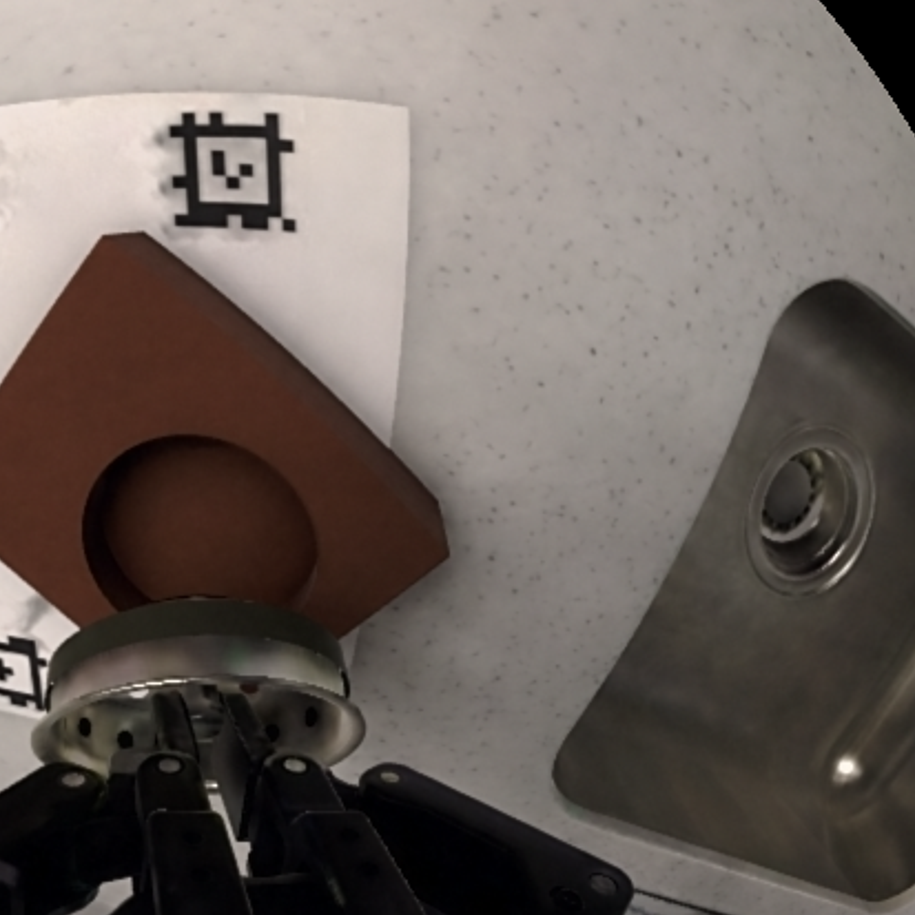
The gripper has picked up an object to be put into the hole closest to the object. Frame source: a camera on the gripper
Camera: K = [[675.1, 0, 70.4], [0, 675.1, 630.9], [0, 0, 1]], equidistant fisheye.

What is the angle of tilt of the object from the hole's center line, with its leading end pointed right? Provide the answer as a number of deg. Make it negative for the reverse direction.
-24
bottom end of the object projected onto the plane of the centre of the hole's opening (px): (226, 560)
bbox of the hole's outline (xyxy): [82, 434, 318, 652]
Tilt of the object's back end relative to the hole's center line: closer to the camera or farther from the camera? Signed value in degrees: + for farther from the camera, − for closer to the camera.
20
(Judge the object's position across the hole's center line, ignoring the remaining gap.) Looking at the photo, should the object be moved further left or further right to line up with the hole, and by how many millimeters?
Further left, 10 mm
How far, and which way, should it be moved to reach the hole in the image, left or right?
10 mm left
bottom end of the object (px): (194, 637)
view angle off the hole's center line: 31 degrees
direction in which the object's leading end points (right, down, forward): [0.04, -0.87, 0.49]
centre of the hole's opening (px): (195, 551)
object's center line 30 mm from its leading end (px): (198, 745)
